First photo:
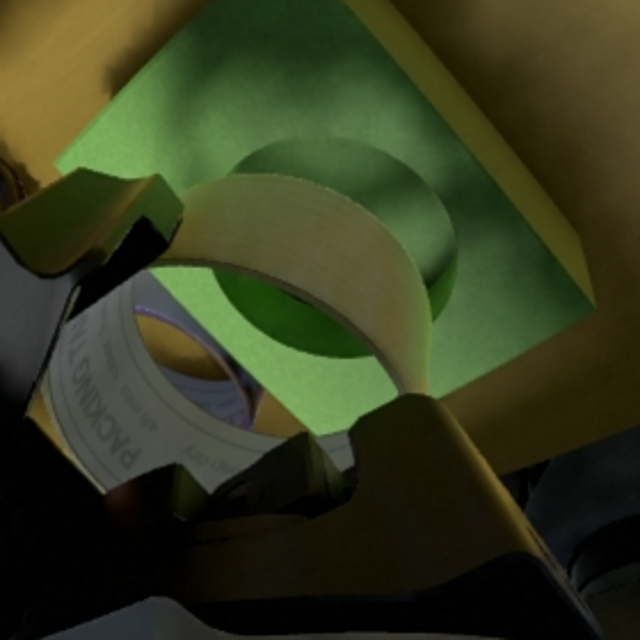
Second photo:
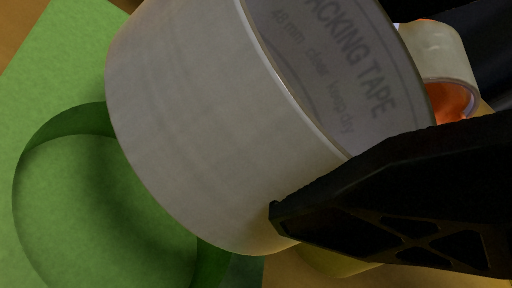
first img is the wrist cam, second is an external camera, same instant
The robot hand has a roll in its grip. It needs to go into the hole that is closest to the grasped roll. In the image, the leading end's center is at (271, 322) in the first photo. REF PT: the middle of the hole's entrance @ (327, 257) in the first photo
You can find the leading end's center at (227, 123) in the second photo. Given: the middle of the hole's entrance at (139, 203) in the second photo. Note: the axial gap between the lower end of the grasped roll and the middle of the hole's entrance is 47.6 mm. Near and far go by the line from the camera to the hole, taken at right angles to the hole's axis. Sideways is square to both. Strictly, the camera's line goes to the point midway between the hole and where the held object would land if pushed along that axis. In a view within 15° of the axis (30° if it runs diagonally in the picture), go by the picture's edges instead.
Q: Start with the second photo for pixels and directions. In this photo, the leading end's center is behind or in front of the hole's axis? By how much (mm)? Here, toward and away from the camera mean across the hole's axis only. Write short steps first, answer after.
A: The second photo: leading end at (227, 123), hole at (139, 203)
The first photo: leading end at (271, 322), hole at (327, 257)
Let g be the gap along the axis, d the offset away from the second photo's camera, and s the offset downward in the second photo
s ≈ -2.6 mm
In the second photo it looks 34.0 mm out along the axis: 0.57 g + 0.82 d + 0.01 s = 34.0
In the first photo it looks 20.8 mm out along the axis: 0.54 g - 0.72 d - 0.44 s = 20.8
Solving: g = 47.6 mm, d = 8.4 mm
=> 8.4 mm behind
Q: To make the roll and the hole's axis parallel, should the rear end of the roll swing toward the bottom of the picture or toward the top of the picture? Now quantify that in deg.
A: 3° up
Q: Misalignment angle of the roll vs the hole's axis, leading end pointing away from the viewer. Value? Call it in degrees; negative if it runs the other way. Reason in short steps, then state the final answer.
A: Leading end at (227, 123)
30 mm back along its center line: (302, 71)
If it were straight, that would be at (295, 68)
The difference has a component of 4.5 px away from the viewer
At about 2.02 px/mm, that's 4.5 / 2.02 = 2.2 mm
Its rear end leans asin(2.2 / 30) = 4° that way, so its leading end points toward the viewer
=> -4
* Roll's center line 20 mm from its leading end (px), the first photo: (250, 366)
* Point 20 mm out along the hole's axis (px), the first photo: (313, 291)
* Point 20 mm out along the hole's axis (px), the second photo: (168, 181)
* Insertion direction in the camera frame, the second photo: [-0.62, 0.44, 0.65]
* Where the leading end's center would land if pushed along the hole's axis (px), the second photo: (150, 185)
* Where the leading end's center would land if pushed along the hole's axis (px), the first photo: (313, 234)
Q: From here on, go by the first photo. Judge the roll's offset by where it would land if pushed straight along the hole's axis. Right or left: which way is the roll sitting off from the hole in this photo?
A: left
